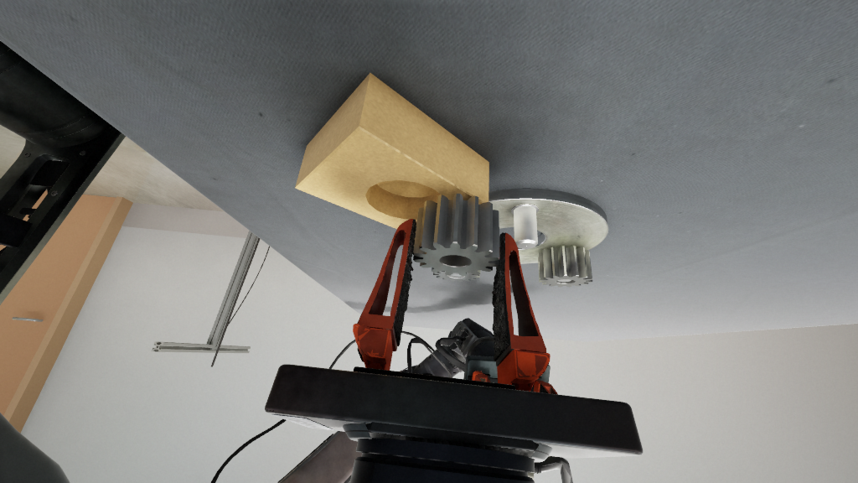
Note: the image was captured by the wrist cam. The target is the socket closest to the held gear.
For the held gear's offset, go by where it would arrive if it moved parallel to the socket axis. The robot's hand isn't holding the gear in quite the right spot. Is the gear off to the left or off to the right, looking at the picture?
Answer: It's off to the right.

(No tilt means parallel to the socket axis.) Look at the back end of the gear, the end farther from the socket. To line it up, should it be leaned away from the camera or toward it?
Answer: Away

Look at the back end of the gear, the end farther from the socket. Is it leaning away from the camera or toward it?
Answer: Toward it

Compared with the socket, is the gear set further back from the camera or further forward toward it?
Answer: Further forward
